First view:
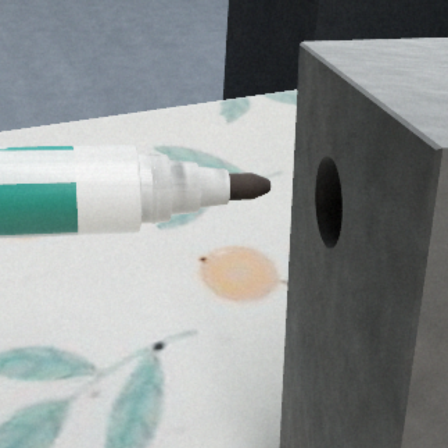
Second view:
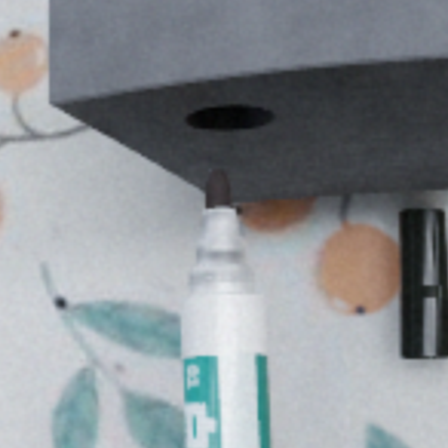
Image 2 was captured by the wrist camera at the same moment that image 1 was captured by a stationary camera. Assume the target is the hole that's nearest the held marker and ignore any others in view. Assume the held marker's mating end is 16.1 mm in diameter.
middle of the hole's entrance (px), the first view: (328, 202)
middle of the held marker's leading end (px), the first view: (270, 185)
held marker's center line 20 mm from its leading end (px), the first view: (167, 188)
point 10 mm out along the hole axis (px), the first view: (278, 205)
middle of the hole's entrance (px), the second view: (230, 118)
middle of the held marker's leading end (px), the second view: (217, 169)
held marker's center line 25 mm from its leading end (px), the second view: (222, 294)
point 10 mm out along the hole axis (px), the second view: (231, 166)
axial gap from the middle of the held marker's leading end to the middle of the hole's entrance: 11.2 mm
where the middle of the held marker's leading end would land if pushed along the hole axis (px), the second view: (215, 115)
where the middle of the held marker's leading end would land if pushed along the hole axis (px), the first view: (326, 182)

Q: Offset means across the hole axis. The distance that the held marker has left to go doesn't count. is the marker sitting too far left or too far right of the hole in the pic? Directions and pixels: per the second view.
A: too far left

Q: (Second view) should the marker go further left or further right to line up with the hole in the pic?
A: further right

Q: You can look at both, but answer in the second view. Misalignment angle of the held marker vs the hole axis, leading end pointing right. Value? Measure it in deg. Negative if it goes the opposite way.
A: 0

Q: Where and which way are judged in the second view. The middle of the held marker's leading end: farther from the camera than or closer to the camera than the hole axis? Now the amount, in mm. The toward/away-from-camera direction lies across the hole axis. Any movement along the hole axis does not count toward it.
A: 2.8 mm closer

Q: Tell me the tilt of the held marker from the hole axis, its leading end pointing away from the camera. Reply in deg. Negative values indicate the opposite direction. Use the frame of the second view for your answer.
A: 2

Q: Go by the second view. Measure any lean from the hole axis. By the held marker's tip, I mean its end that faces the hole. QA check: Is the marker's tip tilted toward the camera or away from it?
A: The tip is tilted 2° away from the camera.

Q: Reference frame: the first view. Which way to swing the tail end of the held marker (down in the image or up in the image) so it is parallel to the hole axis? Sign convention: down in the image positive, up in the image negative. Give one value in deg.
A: 2

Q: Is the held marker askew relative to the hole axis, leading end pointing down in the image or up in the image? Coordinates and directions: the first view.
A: down
